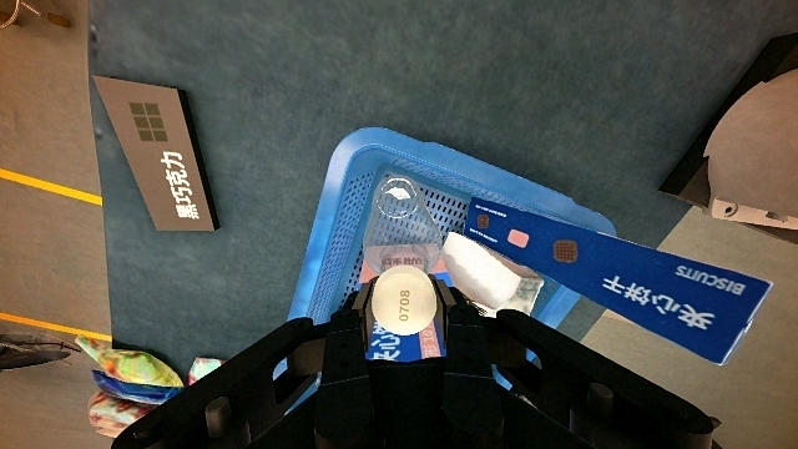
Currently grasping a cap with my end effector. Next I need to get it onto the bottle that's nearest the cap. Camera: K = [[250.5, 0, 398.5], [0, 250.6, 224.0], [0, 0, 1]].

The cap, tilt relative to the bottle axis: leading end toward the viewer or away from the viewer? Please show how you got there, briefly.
Leading end at [403, 292]
10 mm back along its center line: [404, 300]
If it were straight, that would be at [404, 303]
The difference has a component of 3.1 px toward the viewer
At about 1.43 px/mm, that's 3.1 / 1.43 = 2.2 mm
Its rear end leans asin(2.2 / 10) = 13° that way, so its leading end points away from the viewer
Answer: away

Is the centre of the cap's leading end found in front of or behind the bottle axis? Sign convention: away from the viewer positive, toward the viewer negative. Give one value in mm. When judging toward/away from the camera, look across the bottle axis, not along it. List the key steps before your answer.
Leading end at [403, 292], bottle at [405, 272]
Gap along the axis ≈ 7.0 mm
Pushed straight on, it lands at [403, 285]
Its miss has a component of 13.1 px away from the viewer
Scale that way ≈ 1.35 px/mm
Offset = 13.1 / 1.35 = 9.7 mm
Answer: 9.7
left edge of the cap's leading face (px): [374, 294]
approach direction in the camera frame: [-0.03, -0.37, 0.93]
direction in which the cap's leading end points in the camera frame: [0.00, -0.16, 0.99]
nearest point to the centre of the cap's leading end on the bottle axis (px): [405, 279]
